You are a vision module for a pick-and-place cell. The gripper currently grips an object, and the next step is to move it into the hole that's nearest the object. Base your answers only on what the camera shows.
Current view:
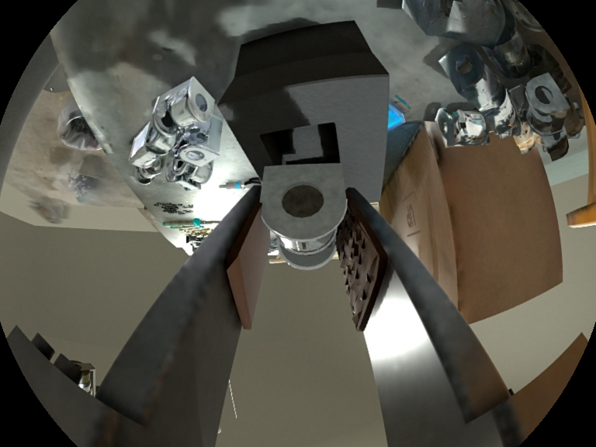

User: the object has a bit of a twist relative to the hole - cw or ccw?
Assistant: cw

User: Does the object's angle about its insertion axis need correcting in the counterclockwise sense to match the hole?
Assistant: Yes.

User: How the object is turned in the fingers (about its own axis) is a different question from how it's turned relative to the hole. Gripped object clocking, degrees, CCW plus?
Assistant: +5.3°

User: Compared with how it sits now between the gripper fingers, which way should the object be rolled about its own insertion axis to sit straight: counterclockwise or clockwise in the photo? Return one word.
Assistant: clockwise

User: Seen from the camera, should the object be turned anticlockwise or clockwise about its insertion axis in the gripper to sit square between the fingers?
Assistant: Clockwise
